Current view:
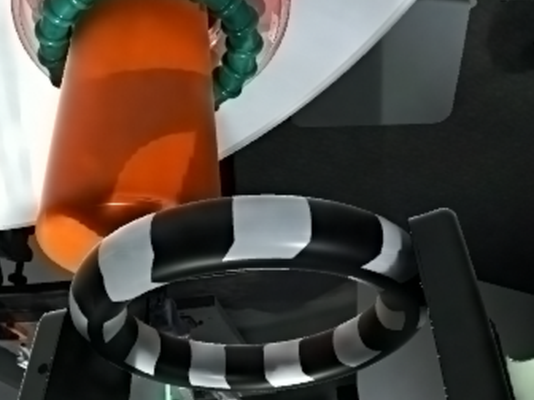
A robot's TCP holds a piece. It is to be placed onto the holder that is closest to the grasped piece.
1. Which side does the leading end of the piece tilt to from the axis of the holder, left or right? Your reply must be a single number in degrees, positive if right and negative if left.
+2
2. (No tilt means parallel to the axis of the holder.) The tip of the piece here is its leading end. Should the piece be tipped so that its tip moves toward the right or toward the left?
Its tip should move toward the left.
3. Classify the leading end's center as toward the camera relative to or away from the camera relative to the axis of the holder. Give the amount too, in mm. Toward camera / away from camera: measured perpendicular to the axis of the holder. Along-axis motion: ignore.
Toward, 19 mm
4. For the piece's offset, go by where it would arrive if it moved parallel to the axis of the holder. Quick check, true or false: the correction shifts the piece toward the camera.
False
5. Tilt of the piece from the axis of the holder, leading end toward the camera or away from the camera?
Away
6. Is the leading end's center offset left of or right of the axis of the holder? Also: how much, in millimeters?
Right, 23 mm
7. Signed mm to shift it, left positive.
23 mm
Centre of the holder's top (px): (129, 252)
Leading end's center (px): (249, 288)
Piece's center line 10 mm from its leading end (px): (253, 341)
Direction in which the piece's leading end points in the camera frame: [-0.04, -0.69, 0.72]
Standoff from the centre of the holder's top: 17 mm
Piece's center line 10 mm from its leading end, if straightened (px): (254, 343)
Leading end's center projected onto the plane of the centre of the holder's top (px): (242, 206)
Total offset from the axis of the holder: 29 mm
